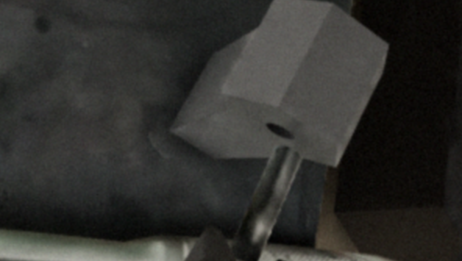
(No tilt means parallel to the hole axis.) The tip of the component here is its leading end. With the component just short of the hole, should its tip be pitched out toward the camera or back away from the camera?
Out toward the camera

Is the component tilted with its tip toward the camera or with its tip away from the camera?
It's tilted 7° with its tip away from the camera.

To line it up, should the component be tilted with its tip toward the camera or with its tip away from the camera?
Tilt it 7° with its tip toward the camera.

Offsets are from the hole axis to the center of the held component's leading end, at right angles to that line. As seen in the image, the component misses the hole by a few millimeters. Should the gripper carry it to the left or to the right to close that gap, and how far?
To the left, 5 mm

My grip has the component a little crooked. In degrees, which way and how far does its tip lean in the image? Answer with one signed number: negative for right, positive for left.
3°
